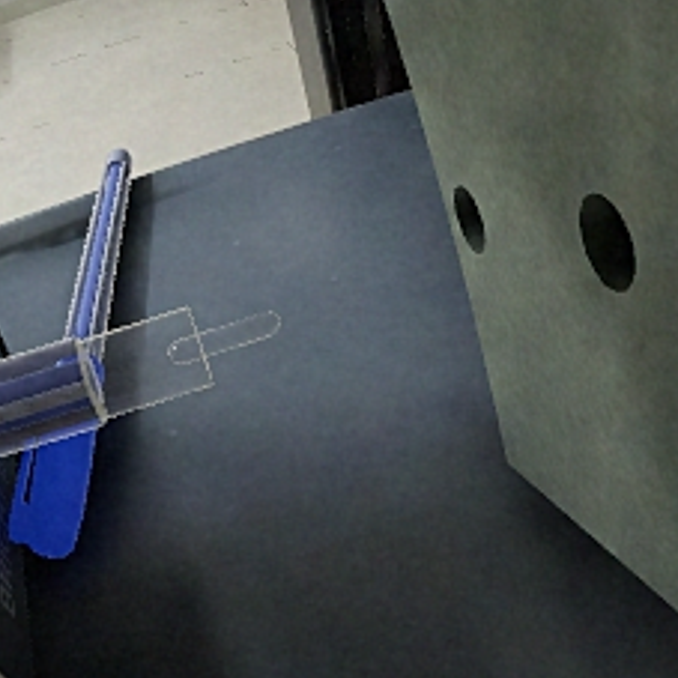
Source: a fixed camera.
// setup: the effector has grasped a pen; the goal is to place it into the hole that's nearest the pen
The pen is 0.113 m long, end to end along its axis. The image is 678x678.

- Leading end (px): (280,320)
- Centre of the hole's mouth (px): (606,243)
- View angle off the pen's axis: 85°
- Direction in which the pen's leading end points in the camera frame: [0.95, -0.31, 0.06]
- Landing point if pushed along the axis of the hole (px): (591,214)
